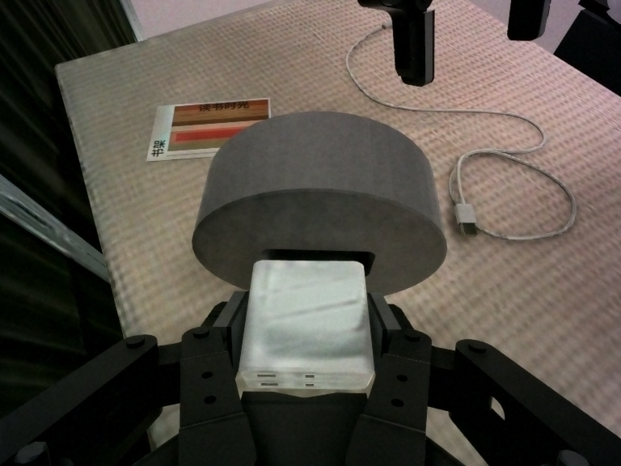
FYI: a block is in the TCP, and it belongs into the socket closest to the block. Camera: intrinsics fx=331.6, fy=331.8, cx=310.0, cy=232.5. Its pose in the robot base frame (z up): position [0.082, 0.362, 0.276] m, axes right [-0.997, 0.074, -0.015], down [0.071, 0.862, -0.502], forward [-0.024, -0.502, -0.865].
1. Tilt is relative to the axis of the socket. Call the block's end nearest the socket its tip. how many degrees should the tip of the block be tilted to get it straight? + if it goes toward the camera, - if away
+9°
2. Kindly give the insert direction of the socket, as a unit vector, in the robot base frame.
[-0.11, -0.99, 0.00]
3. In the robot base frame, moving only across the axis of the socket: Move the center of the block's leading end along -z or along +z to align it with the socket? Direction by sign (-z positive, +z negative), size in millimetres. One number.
+7.6
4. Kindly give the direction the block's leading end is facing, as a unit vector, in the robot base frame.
[-0.08, -0.98, -0.15]
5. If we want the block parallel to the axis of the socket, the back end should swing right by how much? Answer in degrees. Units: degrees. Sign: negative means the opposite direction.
-1
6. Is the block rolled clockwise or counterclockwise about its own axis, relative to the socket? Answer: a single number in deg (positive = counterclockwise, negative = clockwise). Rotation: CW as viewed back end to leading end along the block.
-1
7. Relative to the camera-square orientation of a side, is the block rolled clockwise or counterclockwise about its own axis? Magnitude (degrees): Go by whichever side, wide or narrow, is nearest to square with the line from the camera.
1 deg counterclockwise
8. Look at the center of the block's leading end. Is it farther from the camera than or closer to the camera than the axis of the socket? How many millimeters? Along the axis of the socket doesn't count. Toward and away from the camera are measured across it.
7.5 mm closer
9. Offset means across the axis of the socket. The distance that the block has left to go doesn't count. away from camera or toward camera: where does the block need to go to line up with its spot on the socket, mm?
away from camera, 7.5 mm
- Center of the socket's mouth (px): [317, 264]
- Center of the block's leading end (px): [308, 274]
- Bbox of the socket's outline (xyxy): [259, 248, 377, 277]
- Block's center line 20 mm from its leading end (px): [307, 312]
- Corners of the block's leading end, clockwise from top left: [252, 258], [364, 259], [358, 289], [259, 287]
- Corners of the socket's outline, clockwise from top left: [259, 248], [377, 251], [367, 277], [267, 274]
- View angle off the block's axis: 58 deg
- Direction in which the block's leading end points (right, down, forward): [0.01, -0.78, 0.63]
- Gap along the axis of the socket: 9.3 mm
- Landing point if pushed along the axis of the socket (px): [309, 257]
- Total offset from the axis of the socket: 8.7 mm
